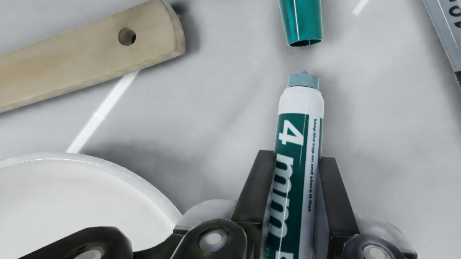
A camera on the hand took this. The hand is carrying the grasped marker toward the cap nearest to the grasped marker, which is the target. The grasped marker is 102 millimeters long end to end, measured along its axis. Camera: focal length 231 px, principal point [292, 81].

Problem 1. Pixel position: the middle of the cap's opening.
[305, 43]
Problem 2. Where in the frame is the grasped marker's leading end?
[304, 70]
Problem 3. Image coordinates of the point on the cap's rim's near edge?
[305, 39]
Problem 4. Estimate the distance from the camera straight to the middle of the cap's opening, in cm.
9.7 cm
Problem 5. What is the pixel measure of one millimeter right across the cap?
2.4
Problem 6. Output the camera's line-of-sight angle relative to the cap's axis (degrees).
79.9
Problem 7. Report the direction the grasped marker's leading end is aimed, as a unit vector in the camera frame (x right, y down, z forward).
[0.10, -0.93, 0.35]
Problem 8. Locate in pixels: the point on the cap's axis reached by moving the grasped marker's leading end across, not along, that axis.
[309, 70]
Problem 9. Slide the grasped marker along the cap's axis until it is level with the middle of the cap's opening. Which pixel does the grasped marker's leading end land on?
[300, 43]
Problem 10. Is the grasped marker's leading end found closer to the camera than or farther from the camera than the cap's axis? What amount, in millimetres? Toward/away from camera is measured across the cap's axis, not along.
Unclear from this view: somewhere between 4 mm closer and 6 mm farther. I'd look again from closer, or from another side.
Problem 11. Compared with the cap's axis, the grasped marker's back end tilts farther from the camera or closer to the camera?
closer
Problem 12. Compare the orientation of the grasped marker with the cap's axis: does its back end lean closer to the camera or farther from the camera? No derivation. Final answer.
closer
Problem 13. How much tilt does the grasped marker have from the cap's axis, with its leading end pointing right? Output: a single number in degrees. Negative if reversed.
11.4
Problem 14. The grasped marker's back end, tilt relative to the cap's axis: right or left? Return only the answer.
left
